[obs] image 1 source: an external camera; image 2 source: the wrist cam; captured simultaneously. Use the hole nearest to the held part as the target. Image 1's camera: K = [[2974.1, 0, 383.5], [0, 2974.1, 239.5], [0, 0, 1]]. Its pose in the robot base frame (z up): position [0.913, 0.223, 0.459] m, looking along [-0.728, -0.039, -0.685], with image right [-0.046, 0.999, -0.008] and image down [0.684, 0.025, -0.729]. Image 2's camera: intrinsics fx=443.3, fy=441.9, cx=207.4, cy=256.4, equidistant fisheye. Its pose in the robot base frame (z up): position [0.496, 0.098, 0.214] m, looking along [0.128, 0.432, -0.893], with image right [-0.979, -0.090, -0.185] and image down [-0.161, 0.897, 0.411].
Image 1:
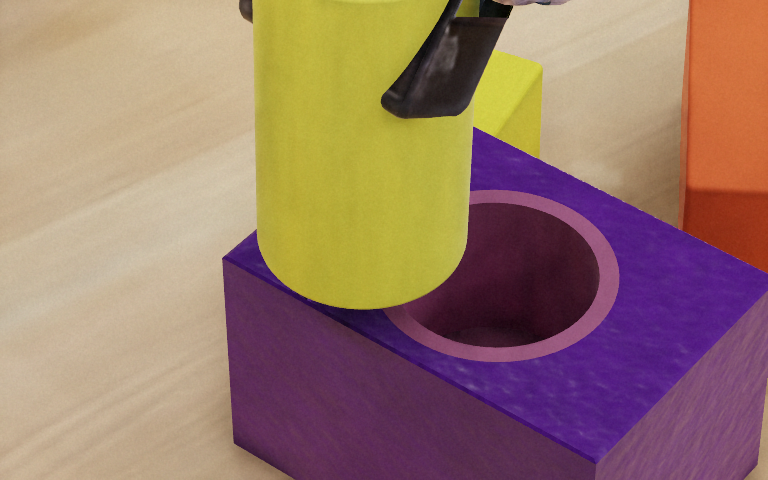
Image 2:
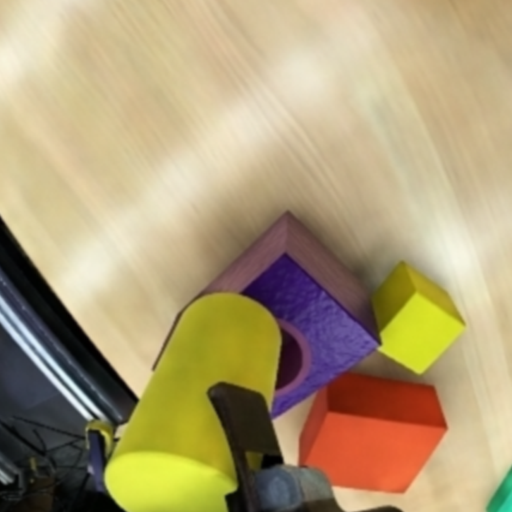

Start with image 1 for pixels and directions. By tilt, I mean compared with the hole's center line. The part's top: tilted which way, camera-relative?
Toward the camera.

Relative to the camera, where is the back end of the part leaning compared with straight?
Toward the camera

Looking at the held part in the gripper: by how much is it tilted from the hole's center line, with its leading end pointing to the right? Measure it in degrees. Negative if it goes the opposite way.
-1

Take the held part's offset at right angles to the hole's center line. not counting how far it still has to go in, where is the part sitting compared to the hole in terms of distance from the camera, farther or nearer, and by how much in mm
nearer, 11.9 mm
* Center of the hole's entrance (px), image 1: [495, 273]
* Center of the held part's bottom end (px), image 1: [362, 236]
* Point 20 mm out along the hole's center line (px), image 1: [497, 198]
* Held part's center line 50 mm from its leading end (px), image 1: [364, 36]
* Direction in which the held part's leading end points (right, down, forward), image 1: [-0.02, 0.70, 0.71]
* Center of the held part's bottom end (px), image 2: [229, 335]
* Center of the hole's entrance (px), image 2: [257, 359]
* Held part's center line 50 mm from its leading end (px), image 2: [199, 431]
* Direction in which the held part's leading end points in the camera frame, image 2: [0.22, -0.43, 0.88]
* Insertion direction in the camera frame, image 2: [0.18, -0.41, 0.89]
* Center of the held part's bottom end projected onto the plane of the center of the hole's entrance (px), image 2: [236, 307]
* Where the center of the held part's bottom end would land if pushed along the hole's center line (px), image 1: [363, 315]

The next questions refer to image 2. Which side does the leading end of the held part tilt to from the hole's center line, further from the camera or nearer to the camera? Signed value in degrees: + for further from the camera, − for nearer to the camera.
-1
